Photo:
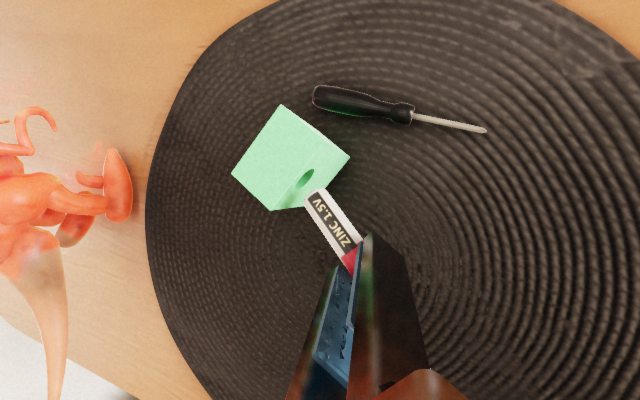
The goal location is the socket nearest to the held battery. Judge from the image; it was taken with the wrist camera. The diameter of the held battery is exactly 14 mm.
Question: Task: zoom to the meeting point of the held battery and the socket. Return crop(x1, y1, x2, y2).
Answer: crop(250, 150, 410, 310)
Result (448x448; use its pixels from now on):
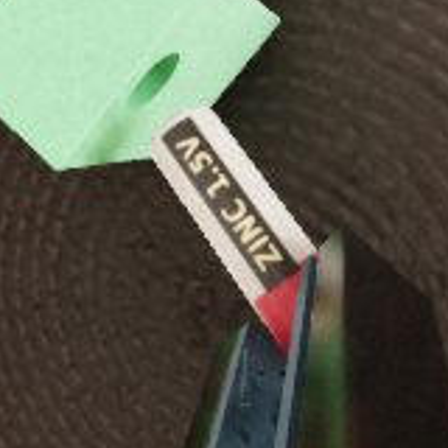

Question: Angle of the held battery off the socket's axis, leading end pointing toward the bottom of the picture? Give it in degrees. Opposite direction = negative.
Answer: -11

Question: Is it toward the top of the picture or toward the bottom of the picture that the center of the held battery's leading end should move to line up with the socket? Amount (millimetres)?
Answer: Up, 3.2 mm

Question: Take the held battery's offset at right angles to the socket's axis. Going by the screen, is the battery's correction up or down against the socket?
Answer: The correction is up on the screen.

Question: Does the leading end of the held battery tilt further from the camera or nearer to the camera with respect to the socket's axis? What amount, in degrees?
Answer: Further, 15°

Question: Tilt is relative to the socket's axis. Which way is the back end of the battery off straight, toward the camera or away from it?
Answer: Toward the camera, by 15°.
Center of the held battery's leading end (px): [179, 129]
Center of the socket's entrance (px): [152, 82]
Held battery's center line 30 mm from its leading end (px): [270, 257]
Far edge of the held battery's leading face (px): [190, 141]
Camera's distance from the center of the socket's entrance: 15.3 cm
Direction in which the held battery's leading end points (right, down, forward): [-0.52, -0.73, 0.44]
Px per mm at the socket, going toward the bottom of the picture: 5.3
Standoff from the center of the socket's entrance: 10.2 mm
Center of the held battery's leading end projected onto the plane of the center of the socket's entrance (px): [140, 93]
